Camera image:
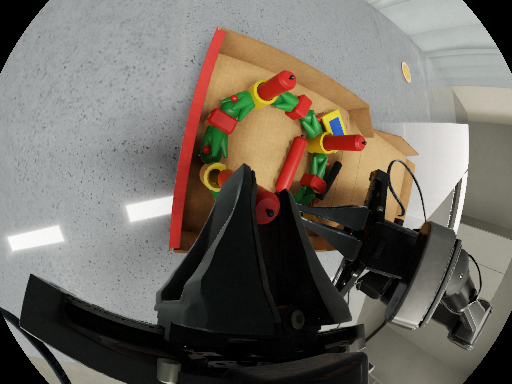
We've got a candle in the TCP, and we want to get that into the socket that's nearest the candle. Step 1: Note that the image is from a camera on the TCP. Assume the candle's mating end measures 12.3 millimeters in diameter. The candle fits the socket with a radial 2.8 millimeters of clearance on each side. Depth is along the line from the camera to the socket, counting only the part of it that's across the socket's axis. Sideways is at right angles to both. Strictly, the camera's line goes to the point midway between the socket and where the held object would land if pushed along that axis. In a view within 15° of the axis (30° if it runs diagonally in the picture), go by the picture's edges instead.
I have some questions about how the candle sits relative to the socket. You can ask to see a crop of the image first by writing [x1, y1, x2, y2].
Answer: [180, 110, 280, 210]
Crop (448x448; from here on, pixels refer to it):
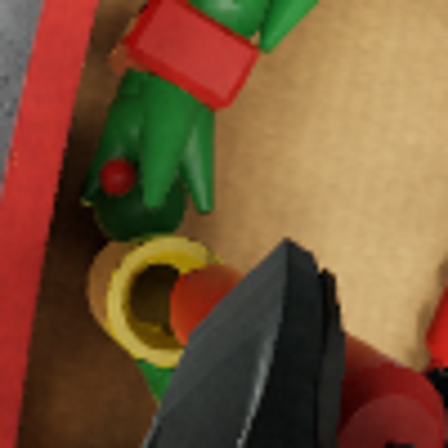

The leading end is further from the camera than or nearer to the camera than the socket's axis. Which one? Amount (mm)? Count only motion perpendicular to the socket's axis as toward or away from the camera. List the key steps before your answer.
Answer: Leading end at (201, 299), socket at (171, 301)
Gap along the axis ≈ 2.4 mm
Pushed straight in, it lands at (197, 297)
Its miss has a component of 22.2 px further from the camera
Scale that way ≈ 5.24 px/mm
Offset = 22.2 / 5.24 = 4.2 mm
Answer: 4.2 mm further

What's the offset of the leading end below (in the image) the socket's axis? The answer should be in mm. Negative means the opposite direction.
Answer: -2.7

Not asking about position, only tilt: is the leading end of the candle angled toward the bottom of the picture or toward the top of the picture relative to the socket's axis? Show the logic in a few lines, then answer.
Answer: Leading end at (201, 299)
50 mm back along its center line: (293, 372)
If it were straight, that would be at (301, 343)
The difference has a component of 29.9 px toward the bottom of the picture
At about 7.8 px/mm, that's 29.9 / 7.8 = 3.8 mm
Its tail end leans asin(3.8 / 50) = 4° that way, so its leading end points toward the top of the picture
Answer: Up
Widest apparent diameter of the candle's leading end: 67 px
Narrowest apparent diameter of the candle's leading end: 63 px
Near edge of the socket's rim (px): (126, 280)
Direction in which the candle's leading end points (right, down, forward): [-0.38, -0.26, 0.89]
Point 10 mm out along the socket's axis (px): (184, 308)
